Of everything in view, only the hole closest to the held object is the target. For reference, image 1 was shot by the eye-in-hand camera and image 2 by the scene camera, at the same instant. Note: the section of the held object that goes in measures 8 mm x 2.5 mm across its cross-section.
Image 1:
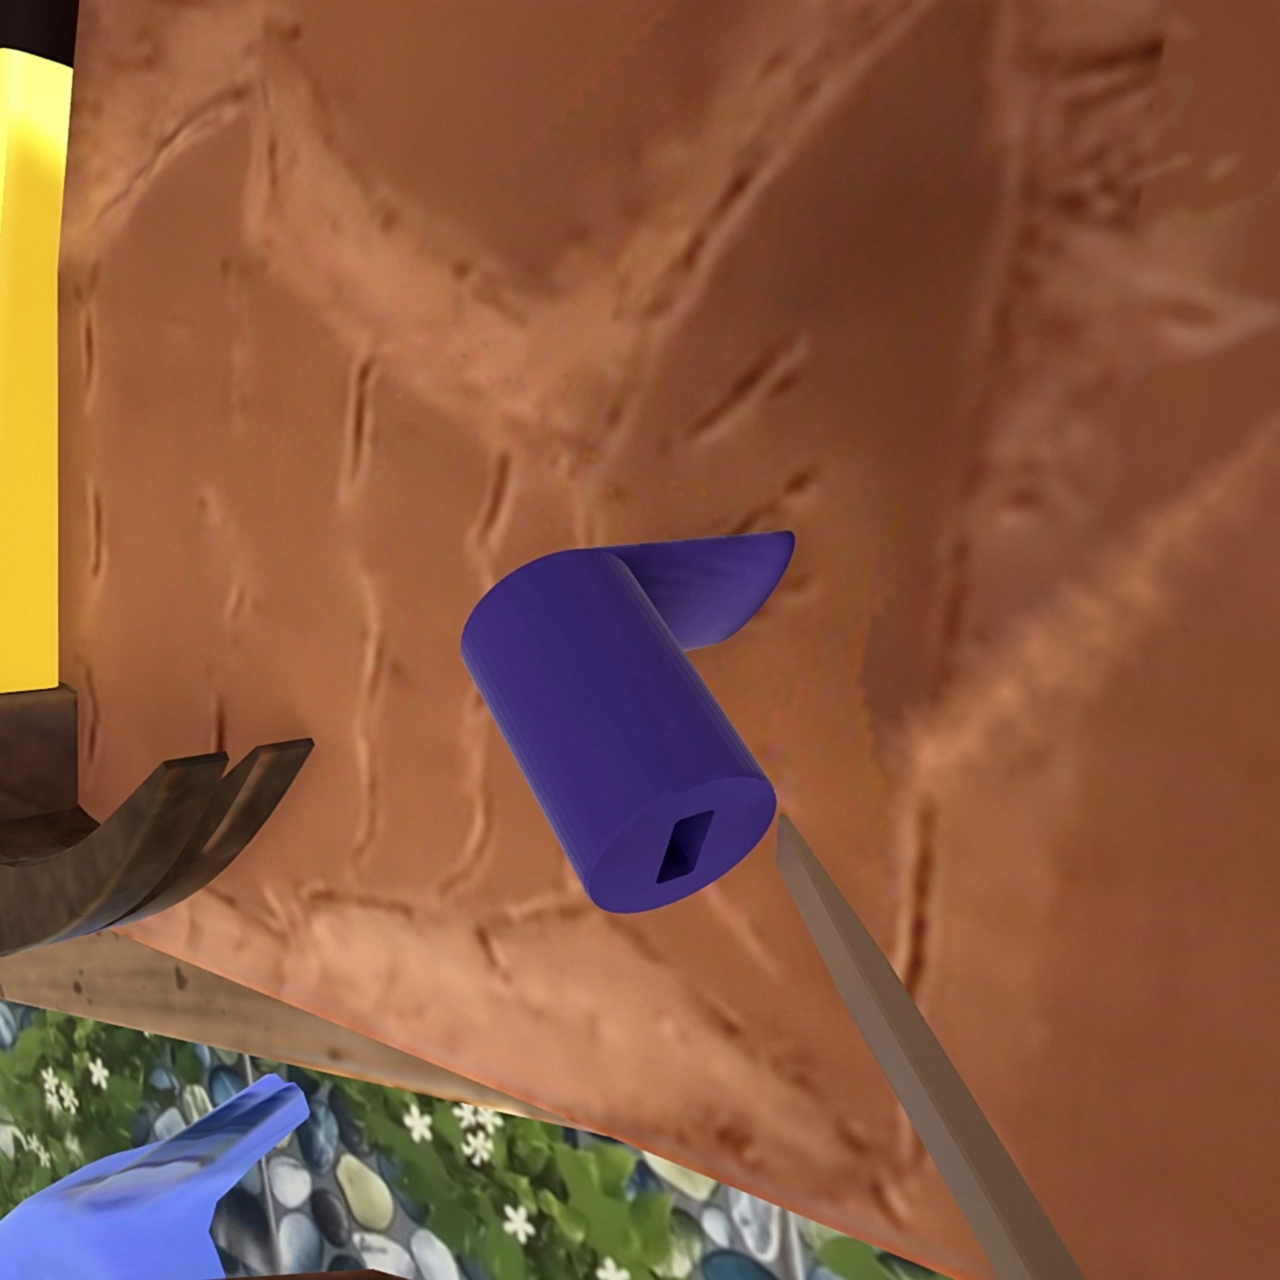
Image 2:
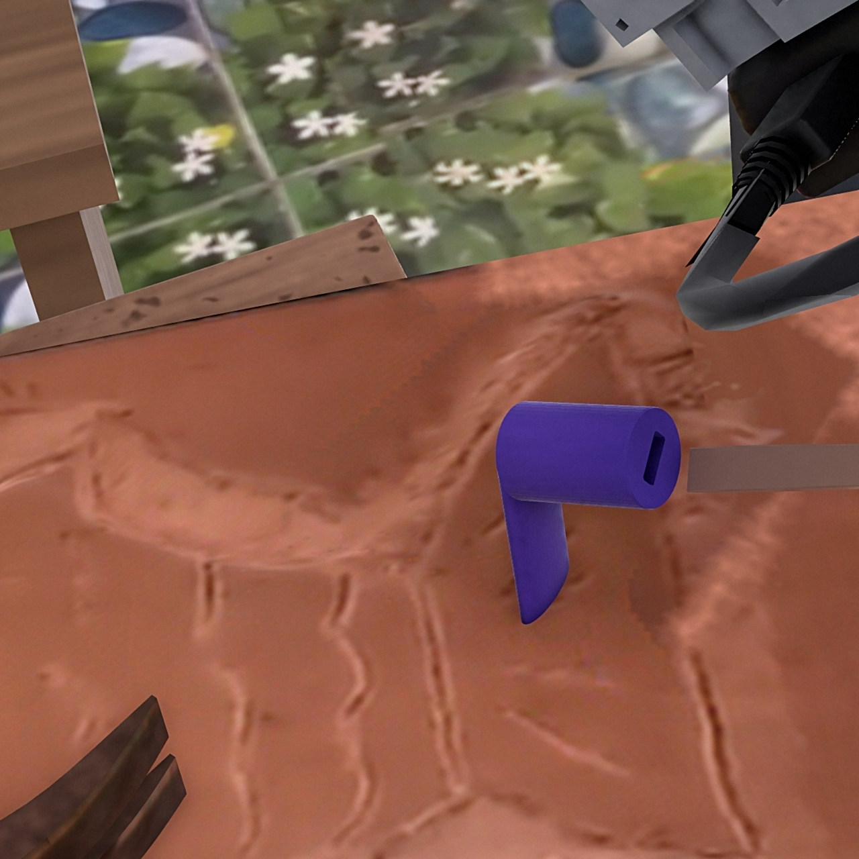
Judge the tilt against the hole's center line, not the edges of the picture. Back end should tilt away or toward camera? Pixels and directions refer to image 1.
away
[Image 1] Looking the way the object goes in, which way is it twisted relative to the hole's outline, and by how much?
Counterclockwise, 13°
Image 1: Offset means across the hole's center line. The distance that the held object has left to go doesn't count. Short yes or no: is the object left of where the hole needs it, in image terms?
No
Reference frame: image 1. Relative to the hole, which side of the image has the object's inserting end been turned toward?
Right
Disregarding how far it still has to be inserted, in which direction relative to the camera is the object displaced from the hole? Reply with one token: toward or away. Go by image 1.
away
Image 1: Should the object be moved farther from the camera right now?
No
